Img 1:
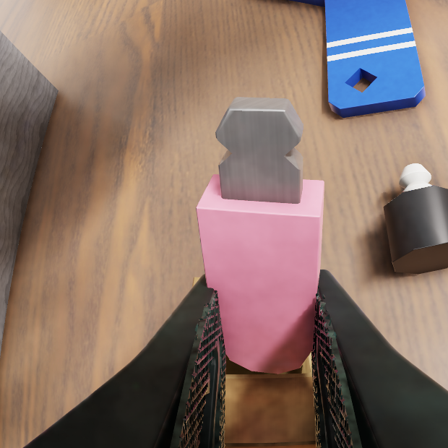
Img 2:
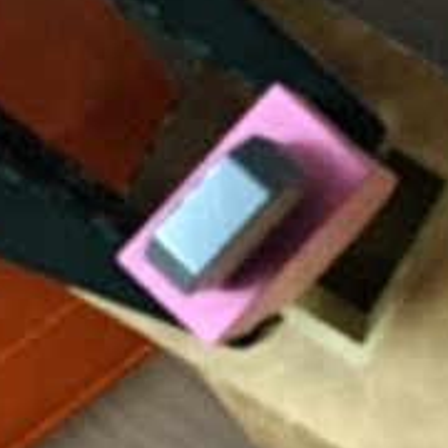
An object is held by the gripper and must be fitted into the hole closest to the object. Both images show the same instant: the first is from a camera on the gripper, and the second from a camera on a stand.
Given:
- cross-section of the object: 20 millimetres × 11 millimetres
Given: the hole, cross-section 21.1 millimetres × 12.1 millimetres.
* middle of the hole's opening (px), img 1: (265, 356)
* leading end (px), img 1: (268, 353)
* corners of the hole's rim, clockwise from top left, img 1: (223, 339), (305, 338), (311, 372), (222, 374)
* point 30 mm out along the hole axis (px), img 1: (269, 259)
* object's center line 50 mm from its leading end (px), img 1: (260, 155)
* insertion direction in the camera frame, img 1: [-0.03, 0.93, 0.37]
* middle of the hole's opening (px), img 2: (364, 239)
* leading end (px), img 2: (303, 216)
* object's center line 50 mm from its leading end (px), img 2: (230, 214)
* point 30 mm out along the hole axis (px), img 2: (354, 274)
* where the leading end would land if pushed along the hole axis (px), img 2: (308, 208)
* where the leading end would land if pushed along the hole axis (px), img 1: (267, 377)
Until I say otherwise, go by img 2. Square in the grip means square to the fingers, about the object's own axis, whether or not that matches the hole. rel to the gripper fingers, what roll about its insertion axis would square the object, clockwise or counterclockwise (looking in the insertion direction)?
counterclockwise
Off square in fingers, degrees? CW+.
+9.8°
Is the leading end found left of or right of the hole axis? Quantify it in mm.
left, 6.2 mm
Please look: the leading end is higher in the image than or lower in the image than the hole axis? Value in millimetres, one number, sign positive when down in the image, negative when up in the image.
-3.4
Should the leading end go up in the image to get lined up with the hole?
no
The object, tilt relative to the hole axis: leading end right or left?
right
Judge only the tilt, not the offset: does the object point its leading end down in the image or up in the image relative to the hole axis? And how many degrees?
down, 5.6°
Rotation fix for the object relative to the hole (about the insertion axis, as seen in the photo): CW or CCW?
CCW
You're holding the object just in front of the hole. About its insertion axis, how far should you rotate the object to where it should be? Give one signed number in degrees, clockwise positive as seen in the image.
-11.8°
